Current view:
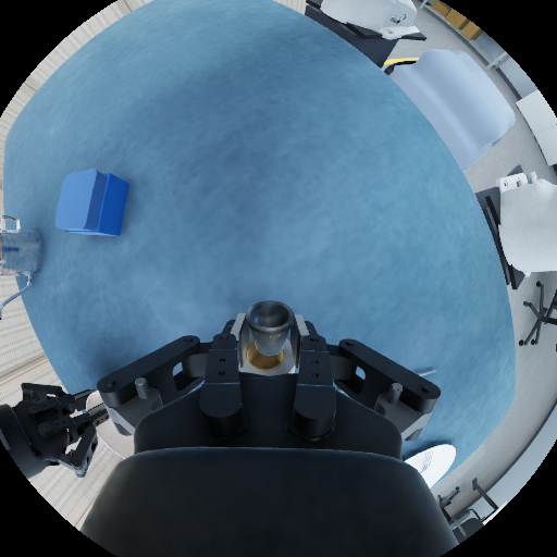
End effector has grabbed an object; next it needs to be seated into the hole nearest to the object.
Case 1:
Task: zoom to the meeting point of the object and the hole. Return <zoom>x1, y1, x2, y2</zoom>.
<zoom>220, 290, 330, 400</zoom>
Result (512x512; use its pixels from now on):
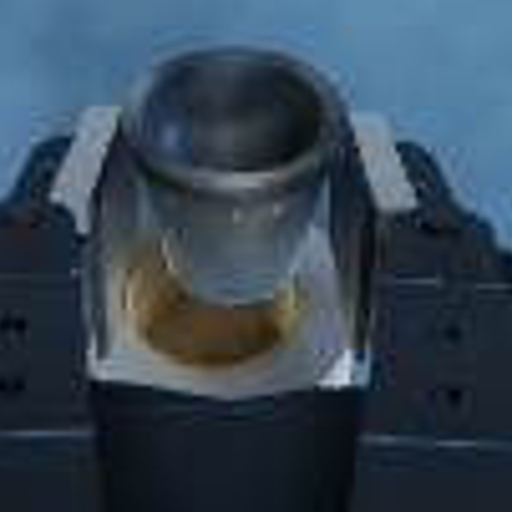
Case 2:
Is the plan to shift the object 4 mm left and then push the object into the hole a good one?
Not yet. Tilt the object's back end 3.9 degrees towards the camera, pivoting on its leading end. Then make that move, and slide it straight in.
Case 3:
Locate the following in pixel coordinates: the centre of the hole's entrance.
(210, 298)
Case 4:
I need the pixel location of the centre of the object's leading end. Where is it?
(232, 260)
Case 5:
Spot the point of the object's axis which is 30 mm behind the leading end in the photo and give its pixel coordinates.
(235, 116)
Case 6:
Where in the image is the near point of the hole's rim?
(209, 367)
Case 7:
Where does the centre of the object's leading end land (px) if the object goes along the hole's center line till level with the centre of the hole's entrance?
(232, 299)
